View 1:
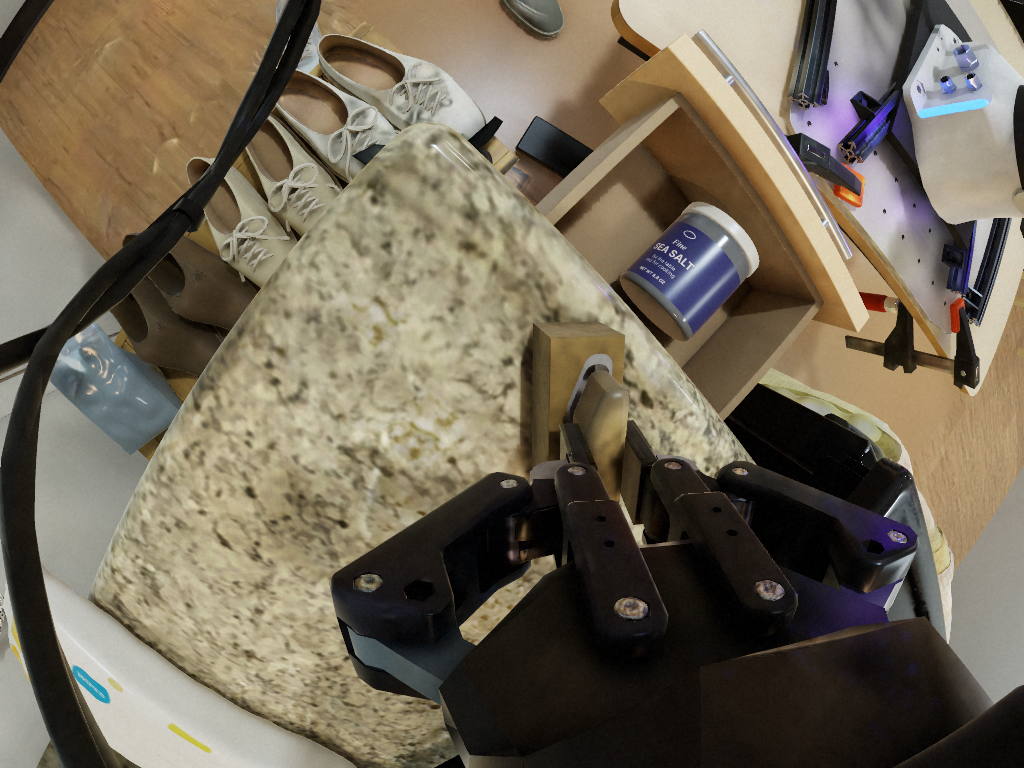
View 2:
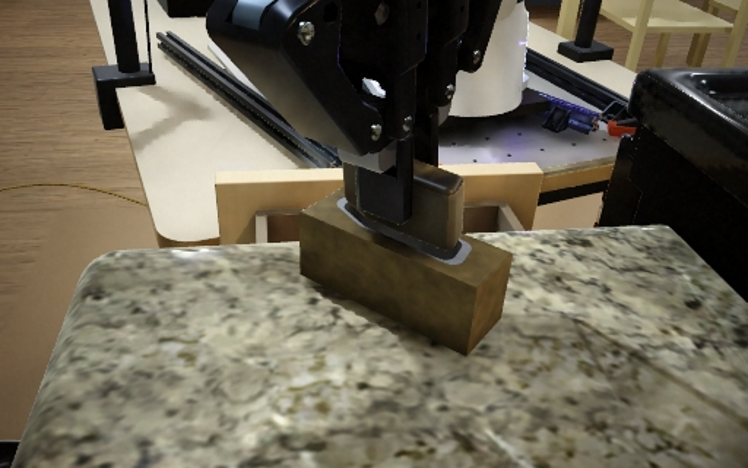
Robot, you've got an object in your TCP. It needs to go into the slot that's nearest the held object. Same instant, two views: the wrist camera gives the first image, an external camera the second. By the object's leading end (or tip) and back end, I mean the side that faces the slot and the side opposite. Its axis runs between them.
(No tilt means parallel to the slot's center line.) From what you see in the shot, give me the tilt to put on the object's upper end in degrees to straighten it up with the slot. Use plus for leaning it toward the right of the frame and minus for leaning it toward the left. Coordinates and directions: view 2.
4°
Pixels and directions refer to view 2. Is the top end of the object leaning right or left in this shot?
Left.
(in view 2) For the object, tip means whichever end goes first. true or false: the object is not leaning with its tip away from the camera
false
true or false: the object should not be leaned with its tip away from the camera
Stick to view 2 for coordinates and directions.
true
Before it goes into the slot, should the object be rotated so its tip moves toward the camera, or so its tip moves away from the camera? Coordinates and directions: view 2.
It should be rotated so its tip moves toward the camera.
